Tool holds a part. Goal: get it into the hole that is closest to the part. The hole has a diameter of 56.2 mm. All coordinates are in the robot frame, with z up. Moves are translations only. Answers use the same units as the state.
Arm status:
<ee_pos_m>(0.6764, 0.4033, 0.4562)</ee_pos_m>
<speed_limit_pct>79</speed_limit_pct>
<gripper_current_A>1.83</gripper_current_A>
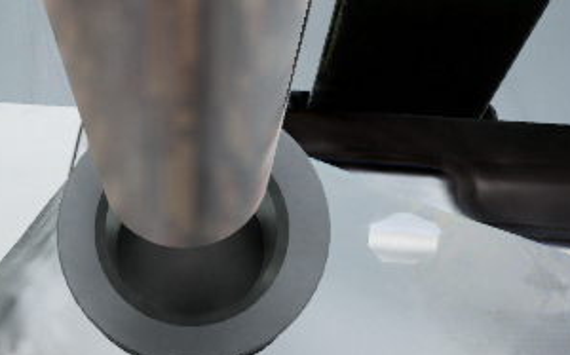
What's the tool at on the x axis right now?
0.6764
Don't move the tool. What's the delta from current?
(0.0000, 0.0000, 0.0000)
